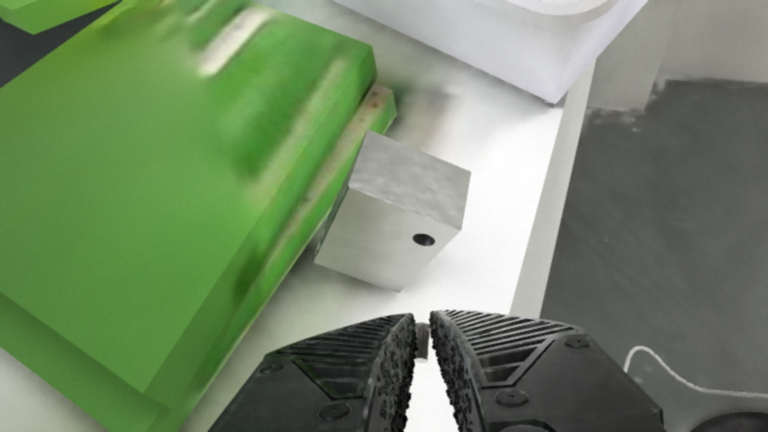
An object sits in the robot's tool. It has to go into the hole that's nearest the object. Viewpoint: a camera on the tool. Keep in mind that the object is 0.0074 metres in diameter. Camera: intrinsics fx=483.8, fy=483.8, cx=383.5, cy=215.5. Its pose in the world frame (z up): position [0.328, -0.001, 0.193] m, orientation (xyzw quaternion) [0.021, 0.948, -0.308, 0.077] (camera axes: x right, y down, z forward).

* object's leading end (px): [423, 325]
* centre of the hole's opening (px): [423, 239]
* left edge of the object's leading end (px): [411, 324]
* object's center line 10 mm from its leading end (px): [421, 357]
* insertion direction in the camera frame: [0.23, -0.81, 0.54]
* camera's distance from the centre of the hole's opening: 17.4 cm
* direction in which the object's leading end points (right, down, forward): [0.11, -0.78, 0.62]

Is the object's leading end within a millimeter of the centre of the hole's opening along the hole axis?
no
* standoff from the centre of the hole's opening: 35.1 mm
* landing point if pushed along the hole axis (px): [442, 230]

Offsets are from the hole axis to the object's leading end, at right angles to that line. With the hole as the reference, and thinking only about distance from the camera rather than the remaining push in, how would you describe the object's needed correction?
Further from the camera

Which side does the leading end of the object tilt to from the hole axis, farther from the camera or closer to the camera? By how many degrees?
5° farther

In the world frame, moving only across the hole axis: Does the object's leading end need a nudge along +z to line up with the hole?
no

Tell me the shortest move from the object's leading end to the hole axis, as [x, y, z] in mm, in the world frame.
[7.0, -1.6, -7.5]

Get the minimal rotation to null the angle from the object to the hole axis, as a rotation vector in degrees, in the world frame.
[-3, 1, -7]

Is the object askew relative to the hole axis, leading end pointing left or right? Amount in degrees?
6° left

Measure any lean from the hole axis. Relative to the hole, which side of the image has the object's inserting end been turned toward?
Left
